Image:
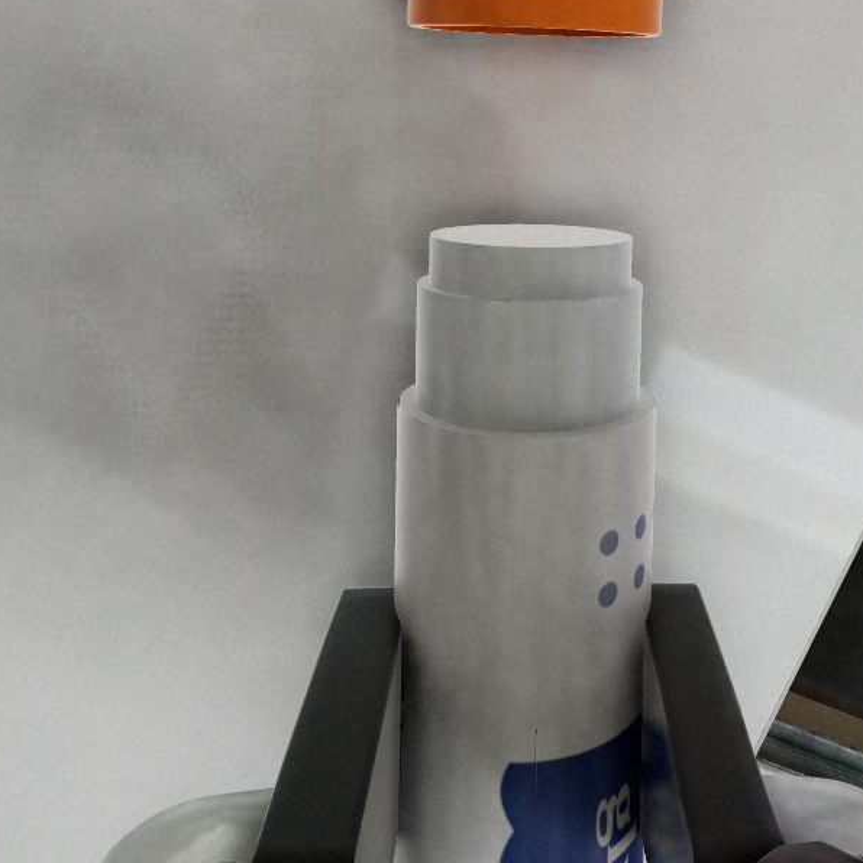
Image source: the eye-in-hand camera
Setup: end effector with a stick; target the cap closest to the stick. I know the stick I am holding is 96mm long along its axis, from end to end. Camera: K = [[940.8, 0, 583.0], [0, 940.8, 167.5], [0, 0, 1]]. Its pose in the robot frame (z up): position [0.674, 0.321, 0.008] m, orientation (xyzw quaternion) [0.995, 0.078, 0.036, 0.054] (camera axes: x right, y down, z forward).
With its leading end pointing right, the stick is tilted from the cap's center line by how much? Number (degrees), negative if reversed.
-1

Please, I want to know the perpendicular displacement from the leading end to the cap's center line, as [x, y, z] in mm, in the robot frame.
[-0.2, 0.0, -5.8]

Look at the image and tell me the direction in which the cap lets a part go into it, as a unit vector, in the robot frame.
[-0.12, 0.99, 0.00]

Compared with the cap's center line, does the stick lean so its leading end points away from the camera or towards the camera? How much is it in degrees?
4° away

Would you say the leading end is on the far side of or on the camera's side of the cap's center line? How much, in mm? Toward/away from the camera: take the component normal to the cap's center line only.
Unclear from this view: somewhere between 10.0 mm to the camera's side and 10.0 mm to the far side. I'd look again from closer, or from another side.

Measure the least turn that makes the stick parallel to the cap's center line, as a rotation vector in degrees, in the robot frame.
[4, 0, -1]

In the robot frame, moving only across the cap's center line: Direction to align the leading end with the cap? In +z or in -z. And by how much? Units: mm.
Can't tell exactly from this view: probably between 15.0 mm -z and 5.0 mm +z. I'd look again from closer, or from another side.

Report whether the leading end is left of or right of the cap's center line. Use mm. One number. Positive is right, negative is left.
0.3

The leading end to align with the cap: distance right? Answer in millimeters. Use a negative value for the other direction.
-0.3

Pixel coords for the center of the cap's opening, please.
[535, 31]

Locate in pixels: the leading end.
[531, 234]

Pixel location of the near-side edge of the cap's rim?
[535, 27]

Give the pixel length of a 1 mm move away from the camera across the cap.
0.3

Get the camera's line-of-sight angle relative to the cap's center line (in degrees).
88

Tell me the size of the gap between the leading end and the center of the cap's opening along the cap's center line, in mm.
21.3

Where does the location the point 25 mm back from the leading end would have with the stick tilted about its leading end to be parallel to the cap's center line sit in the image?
[524, 463]

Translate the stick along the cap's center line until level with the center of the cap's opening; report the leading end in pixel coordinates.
[538, 30]

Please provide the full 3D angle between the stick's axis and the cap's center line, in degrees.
4
